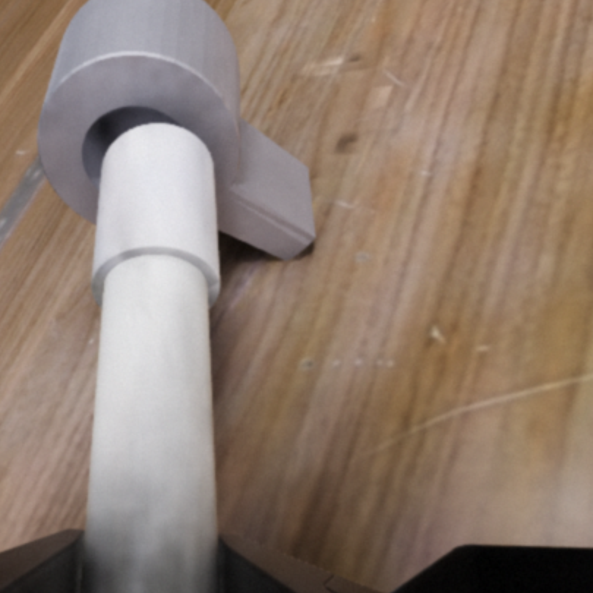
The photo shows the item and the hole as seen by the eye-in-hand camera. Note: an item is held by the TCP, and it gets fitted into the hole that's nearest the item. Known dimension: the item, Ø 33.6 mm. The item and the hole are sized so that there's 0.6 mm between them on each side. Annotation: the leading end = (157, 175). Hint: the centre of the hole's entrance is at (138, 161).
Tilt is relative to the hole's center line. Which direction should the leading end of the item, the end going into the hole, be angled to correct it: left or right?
right
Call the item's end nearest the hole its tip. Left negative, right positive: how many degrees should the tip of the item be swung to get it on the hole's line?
3°
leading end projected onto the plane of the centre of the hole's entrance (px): (158, 161)
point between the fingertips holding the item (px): (146, 558)
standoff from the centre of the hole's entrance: 6 mm
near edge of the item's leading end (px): (164, 122)
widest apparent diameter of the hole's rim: 114 px
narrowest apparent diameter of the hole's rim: 100 px
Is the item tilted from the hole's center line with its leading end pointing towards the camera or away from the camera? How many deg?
1 degree towards
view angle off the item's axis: 39 degrees
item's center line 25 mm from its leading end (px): (156, 237)
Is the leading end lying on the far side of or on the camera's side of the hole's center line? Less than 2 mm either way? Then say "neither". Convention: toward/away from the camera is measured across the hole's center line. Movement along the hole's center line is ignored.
neither
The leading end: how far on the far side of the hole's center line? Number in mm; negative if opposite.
-1
